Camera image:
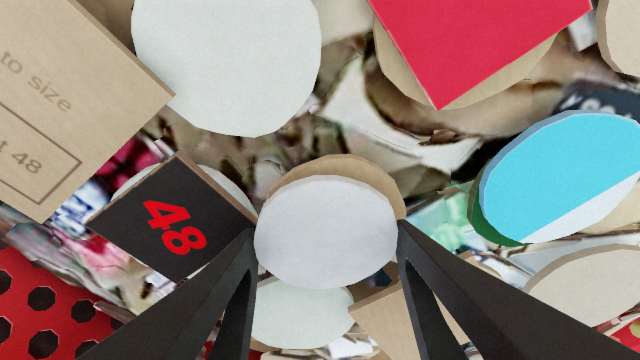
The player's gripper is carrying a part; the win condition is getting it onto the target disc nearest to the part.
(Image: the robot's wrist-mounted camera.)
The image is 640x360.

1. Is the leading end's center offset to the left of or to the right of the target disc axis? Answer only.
left
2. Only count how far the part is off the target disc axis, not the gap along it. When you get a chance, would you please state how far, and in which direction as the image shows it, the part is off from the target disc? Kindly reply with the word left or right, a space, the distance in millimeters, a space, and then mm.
left 3.3 mm
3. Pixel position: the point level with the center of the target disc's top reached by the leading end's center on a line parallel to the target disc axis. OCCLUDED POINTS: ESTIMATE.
[325, 225]
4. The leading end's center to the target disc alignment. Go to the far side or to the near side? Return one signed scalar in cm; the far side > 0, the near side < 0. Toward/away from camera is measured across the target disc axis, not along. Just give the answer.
-0.05
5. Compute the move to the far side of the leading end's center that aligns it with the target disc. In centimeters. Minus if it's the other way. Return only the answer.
-0.05
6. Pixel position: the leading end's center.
[326, 236]
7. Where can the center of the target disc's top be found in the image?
[333, 223]
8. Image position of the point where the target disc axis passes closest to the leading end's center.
[334, 234]
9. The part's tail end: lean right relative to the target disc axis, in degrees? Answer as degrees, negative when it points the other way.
0
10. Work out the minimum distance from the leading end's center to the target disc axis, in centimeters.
0.34
